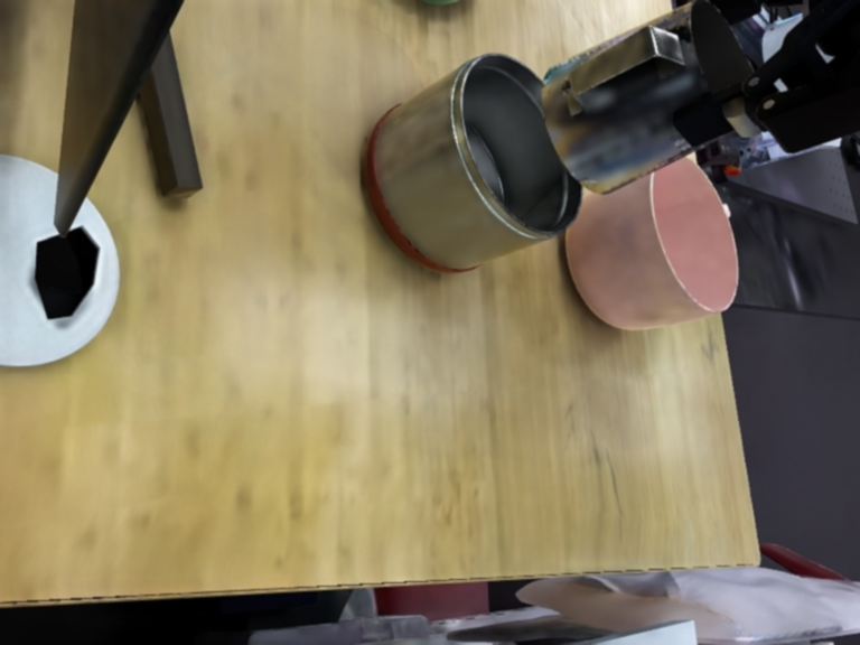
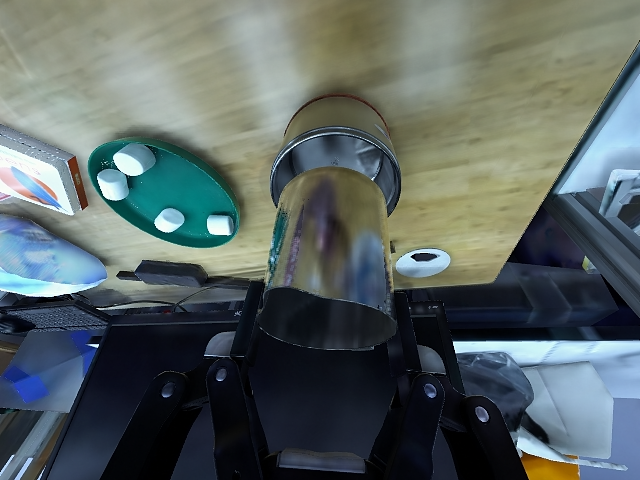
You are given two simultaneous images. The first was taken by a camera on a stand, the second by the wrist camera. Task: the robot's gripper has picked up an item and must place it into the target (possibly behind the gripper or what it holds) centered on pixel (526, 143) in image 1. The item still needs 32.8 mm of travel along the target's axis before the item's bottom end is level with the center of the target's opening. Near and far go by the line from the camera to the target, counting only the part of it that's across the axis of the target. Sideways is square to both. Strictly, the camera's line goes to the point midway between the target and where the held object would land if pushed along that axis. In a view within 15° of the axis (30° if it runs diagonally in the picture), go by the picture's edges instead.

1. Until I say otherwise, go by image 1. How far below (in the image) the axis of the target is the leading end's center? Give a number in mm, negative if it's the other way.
+7.2
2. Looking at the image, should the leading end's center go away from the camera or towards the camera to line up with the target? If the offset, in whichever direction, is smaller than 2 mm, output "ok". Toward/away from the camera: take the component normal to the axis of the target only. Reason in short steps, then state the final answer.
Image 1: leading end at (583, 129), target at (526, 143)
Image 2: leading end at (331, 213), target at (334, 197)
Let g be the gap along the axis, d the offset away from image 1's camera, and s the offset downward in image 1
s ≈ 7.2 mm
In image 1 it looks 32.4 mm out along the axis: 0.85 g + 0.52 d = 32.4
In image 2 it looks 12.1 mm out along the axis: 0.63 g - 0.52 d - 0.58 s = 12.1
Solving: g = 32.9 mm, d = 8.5 mm
=> Towards
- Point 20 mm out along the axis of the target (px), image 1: (553, 129)
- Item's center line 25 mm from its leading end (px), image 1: (621, 111)
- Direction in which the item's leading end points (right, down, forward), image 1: [-0.71, 0.24, 0.66]
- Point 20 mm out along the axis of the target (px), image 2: (333, 212)
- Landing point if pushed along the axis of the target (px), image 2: (332, 187)
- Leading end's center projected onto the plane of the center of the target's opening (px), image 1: (538, 150)
